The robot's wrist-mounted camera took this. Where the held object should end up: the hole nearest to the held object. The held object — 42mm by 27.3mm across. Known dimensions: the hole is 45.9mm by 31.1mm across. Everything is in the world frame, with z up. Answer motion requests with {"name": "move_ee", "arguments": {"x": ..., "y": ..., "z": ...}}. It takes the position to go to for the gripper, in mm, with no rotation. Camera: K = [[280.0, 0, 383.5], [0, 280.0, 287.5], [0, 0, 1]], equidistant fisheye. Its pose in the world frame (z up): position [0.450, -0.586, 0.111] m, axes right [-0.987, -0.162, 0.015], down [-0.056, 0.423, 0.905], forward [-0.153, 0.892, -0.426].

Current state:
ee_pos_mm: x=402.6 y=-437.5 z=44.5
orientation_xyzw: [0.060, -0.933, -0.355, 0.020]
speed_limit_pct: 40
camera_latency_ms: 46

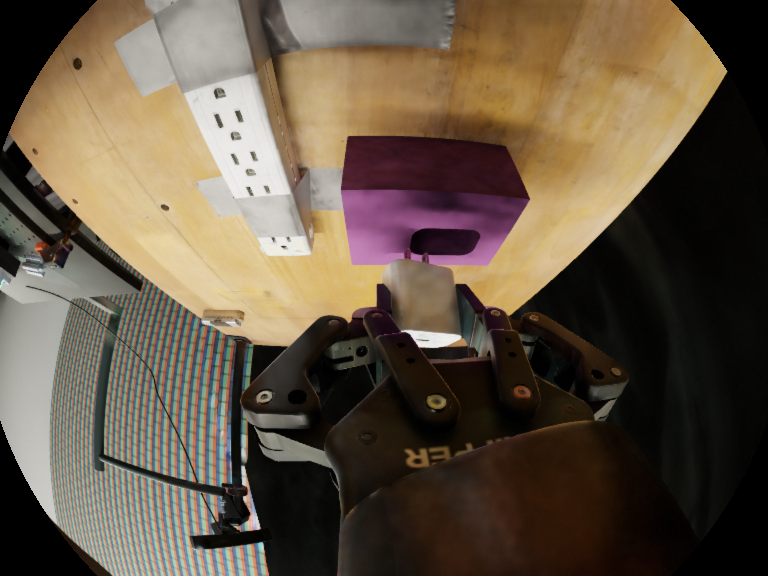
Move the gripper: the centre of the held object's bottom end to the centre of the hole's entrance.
{"name": "move_ee", "arguments": {"x": 382.4, "y": -439.0, "z": 36.3}}
